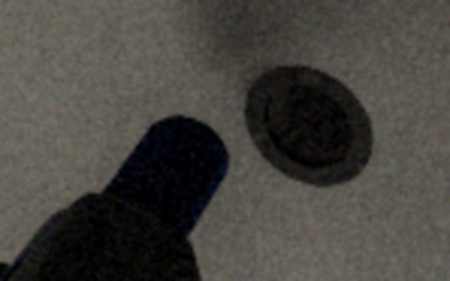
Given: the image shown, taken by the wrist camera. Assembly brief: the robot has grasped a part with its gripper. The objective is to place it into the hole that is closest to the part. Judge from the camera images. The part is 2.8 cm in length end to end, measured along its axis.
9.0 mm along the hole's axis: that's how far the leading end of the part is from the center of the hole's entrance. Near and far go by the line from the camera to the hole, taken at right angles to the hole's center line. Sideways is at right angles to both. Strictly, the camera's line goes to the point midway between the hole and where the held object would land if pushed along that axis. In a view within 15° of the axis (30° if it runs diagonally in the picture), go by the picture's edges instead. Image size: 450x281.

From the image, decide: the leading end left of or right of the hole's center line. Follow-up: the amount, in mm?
Left, 7 mm
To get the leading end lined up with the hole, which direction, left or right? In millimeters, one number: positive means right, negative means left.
+7
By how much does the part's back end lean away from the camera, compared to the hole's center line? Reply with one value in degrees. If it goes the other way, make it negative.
-8
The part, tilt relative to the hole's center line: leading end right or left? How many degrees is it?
Left, 4°
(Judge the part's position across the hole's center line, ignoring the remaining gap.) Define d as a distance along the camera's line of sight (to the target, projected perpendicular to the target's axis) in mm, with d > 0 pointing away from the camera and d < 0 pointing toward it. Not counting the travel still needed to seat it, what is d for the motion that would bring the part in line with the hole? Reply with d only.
-4
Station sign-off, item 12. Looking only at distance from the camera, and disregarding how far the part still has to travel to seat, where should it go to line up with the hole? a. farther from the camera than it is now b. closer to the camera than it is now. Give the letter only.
b
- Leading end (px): (186, 154)
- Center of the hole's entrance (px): (307, 127)
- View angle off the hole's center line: 39°
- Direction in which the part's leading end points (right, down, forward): [0.34, -0.36, 0.87]
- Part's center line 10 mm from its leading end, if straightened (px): (135, 213)
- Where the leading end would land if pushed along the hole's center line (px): (227, 106)
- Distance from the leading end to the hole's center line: 8 mm
